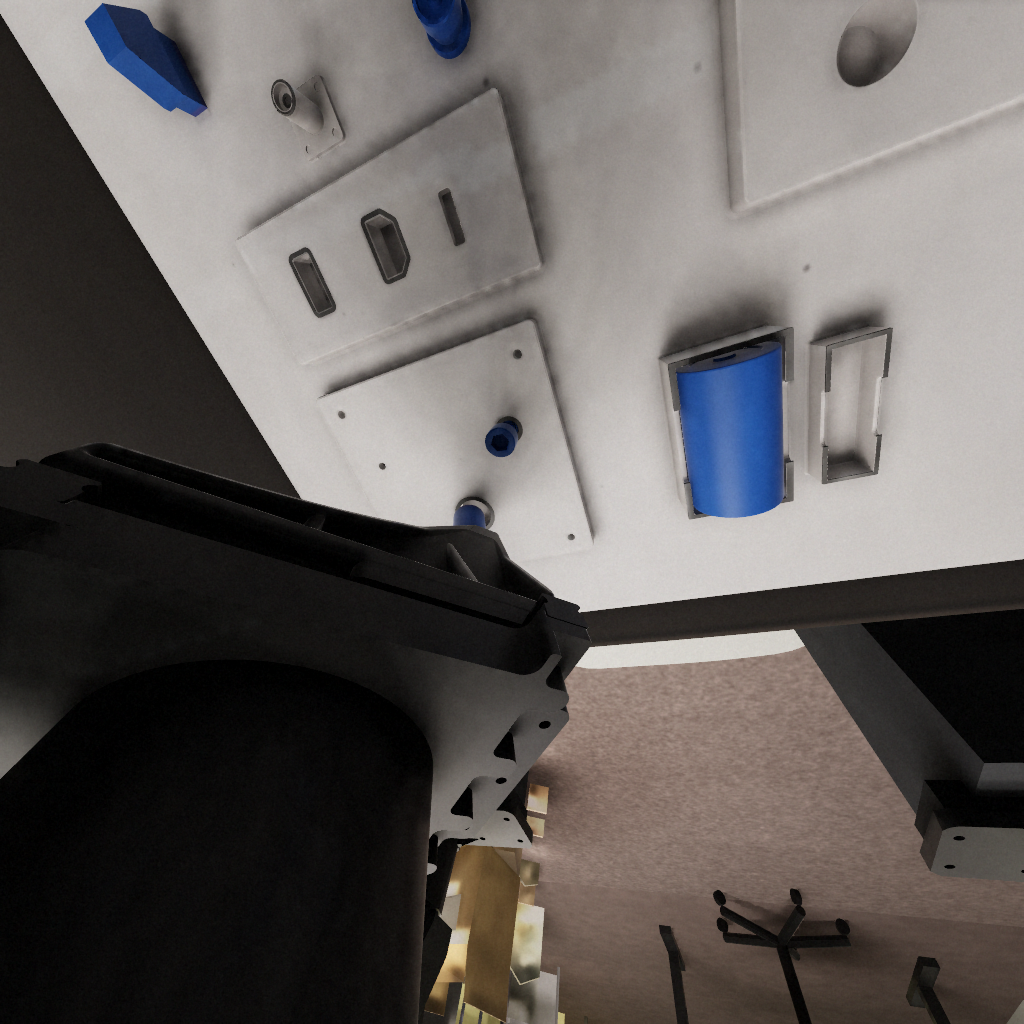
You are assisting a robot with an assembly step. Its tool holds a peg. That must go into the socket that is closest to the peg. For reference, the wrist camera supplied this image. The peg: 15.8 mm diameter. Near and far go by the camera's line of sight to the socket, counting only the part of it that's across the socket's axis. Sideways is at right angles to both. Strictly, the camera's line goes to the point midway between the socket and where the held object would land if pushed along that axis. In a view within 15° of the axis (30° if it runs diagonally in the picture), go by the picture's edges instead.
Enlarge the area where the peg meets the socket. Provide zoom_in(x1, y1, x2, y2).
zoom_in(420, 470, 520, 570)
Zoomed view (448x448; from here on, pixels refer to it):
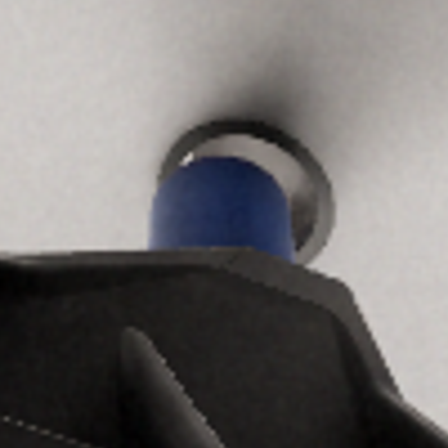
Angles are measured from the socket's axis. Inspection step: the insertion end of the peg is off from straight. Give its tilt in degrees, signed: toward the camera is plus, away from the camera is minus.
-10°
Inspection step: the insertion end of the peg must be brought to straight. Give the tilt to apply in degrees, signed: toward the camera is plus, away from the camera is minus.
10°
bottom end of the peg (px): (220, 216)
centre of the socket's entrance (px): (245, 201)
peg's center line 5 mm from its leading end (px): (220, 237)
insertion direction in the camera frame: [0.17, -0.47, 0.87]
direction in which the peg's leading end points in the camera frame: [-0.12, -0.44, 0.89]
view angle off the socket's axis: 33°
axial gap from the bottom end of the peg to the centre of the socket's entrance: 4.8 mm
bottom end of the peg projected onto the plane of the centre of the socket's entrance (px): (231, 196)
